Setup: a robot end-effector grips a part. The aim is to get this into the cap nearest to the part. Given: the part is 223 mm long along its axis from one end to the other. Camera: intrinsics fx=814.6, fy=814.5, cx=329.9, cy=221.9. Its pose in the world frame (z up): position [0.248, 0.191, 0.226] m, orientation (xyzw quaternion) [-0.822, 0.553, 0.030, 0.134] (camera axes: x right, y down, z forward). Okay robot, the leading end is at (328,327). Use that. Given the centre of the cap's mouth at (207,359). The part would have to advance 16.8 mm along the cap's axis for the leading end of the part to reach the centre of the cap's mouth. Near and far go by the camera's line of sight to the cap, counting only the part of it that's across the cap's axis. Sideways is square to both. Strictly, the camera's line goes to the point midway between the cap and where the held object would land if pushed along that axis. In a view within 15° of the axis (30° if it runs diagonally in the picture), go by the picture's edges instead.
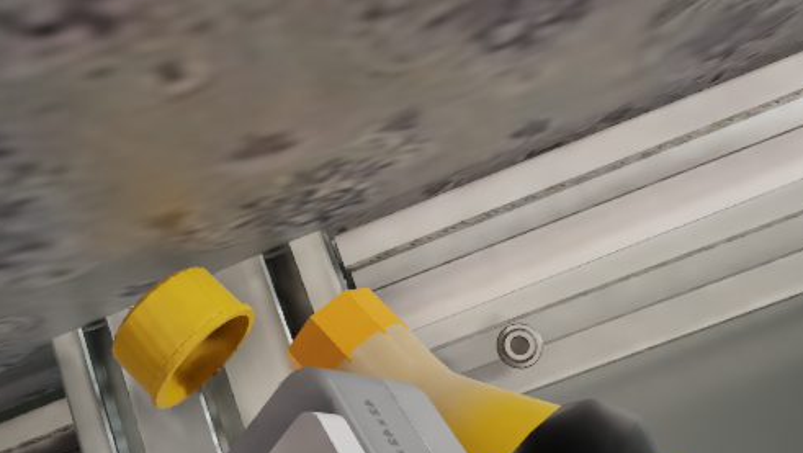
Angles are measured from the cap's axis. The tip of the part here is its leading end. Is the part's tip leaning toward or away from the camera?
It's leaning away from the camera.
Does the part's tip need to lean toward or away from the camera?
It needs to lean toward the camera.
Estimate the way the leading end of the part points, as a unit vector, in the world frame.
[0.38, 0.91, -0.17]
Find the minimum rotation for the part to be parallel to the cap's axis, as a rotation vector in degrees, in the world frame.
[9, -3, 4]
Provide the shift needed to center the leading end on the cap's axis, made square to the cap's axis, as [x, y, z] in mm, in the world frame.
[-24.1, 8.4, 3.4]
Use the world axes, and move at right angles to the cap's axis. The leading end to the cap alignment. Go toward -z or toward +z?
+z
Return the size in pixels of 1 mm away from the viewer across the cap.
1.1
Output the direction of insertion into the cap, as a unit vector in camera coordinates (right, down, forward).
[-0.72, -0.63, 0.27]
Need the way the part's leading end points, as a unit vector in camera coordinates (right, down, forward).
[-0.64, -0.64, 0.43]
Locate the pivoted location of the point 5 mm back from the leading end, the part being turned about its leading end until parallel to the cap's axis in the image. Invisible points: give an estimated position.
(343,341)
